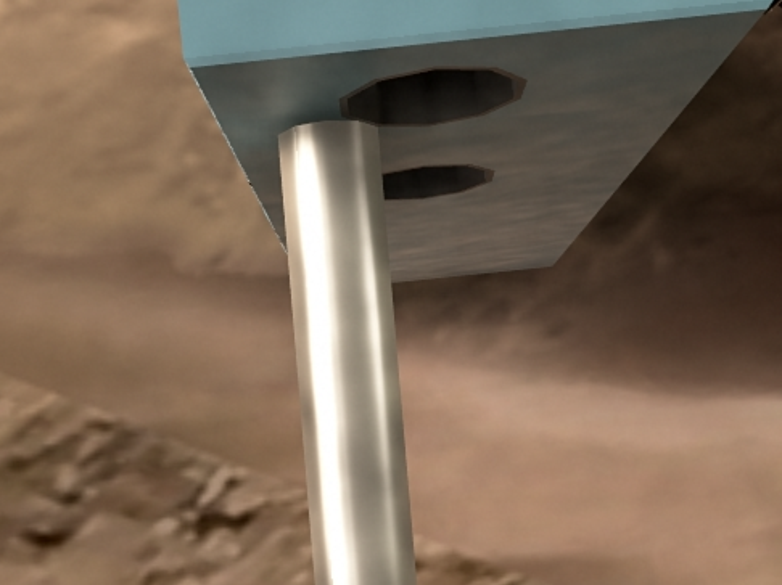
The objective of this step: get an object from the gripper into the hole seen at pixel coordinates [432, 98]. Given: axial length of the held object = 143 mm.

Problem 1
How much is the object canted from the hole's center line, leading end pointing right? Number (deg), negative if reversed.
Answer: +1
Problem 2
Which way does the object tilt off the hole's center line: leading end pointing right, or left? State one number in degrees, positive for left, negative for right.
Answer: -1
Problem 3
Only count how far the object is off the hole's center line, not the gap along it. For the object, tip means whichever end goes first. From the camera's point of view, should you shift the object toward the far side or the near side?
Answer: The near side
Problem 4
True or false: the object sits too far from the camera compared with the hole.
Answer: True
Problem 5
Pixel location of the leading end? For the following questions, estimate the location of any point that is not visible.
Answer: (328,135)
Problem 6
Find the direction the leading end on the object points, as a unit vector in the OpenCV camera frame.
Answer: [-0.08, -1.00, 0.04]
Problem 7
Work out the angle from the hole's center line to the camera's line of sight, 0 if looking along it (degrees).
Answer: 73°
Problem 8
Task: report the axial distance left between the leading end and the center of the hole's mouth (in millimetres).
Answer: 0.6 mm
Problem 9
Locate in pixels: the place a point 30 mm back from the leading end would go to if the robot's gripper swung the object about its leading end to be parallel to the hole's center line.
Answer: (364,480)
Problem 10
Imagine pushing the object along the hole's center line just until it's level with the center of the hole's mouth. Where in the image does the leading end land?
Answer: (328,128)
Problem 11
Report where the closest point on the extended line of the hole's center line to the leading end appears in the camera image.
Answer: (432,106)
